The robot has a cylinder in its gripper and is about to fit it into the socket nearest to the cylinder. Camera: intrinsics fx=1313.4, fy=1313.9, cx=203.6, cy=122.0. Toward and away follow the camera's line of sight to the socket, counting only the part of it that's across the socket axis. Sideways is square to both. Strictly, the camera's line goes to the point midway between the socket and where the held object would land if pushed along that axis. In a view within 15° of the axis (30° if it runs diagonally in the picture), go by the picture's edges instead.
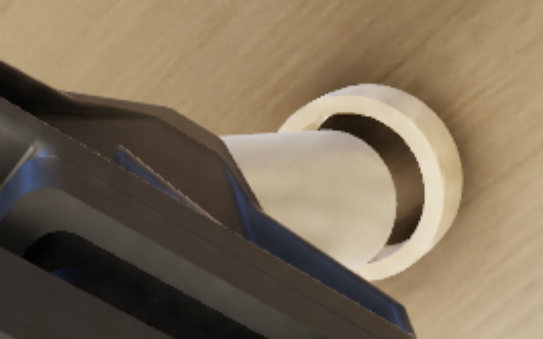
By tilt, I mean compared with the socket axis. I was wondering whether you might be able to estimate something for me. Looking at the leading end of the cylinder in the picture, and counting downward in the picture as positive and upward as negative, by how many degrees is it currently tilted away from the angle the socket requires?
+8.2°
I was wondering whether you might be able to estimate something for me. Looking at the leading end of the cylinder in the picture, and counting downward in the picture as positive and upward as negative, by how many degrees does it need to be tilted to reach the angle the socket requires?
-8.2°
